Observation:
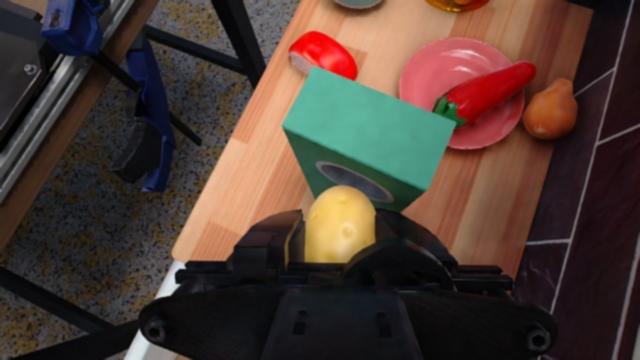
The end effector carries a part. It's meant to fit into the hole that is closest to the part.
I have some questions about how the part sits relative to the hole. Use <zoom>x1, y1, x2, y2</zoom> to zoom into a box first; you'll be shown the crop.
<zoom>260, 120, 440, 300</zoom>
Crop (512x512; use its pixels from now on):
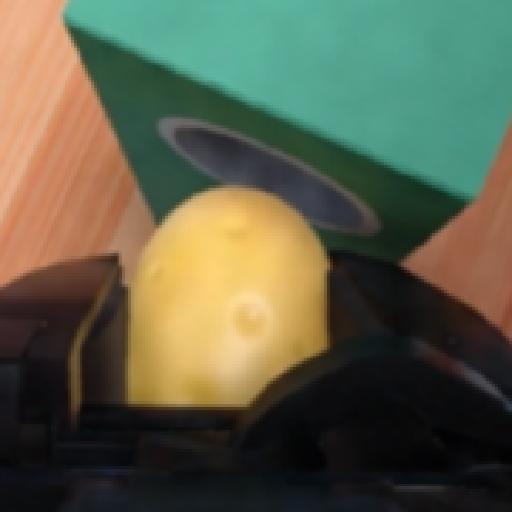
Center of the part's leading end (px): x=239, y=188
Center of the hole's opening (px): x=266, y=178
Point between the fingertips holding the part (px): x=227, y=329
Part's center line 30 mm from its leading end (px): x=227, y=387
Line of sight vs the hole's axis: 77°
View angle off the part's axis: 77°
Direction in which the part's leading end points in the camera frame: [0.08, -0.97, 0.24]
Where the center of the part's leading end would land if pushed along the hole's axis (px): x=247, y=171
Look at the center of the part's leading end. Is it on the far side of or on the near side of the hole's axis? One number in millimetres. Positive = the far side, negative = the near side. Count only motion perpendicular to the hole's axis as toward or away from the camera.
0.9
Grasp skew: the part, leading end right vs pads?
Yes
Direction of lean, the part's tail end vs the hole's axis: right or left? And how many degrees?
Right, 22°
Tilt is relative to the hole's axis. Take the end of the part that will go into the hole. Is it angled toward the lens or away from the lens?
Away from the lens
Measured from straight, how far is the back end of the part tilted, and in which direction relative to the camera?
2°, toward the camera
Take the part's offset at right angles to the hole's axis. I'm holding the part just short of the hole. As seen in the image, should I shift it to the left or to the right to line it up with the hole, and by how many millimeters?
To the right, 3.1 mm
